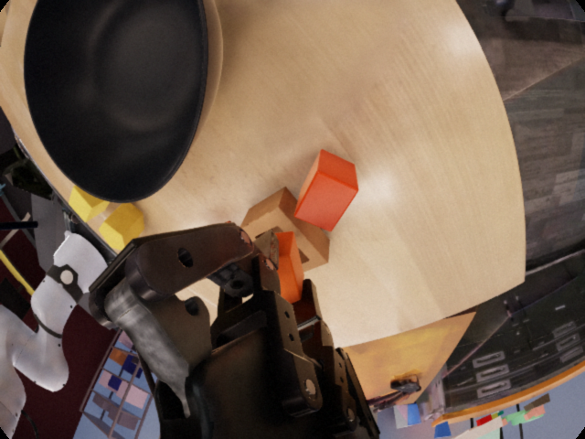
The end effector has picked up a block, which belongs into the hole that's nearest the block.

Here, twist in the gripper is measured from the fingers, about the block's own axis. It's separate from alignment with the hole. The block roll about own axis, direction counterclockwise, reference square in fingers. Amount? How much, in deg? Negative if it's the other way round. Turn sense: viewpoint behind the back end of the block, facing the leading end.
-21

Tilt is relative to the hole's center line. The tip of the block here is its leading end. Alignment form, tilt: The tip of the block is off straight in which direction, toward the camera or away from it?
The tip is off straight by 12° away from the camera.

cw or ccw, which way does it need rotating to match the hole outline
ccw

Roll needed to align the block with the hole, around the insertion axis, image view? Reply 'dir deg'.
ccw 24

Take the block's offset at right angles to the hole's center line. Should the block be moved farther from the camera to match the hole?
Yes

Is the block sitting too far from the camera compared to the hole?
No
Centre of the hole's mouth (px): (282, 249)
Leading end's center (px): (285, 255)
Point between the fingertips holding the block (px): (282, 264)
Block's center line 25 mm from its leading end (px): (280, 279)
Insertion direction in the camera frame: [0.15, -0.60, 0.78]
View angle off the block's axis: 36°
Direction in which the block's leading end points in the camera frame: [0.10, -0.44, 0.89]
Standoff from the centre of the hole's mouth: 20 mm
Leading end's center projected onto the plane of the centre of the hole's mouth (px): (290, 235)
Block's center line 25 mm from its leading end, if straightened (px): (278, 285)
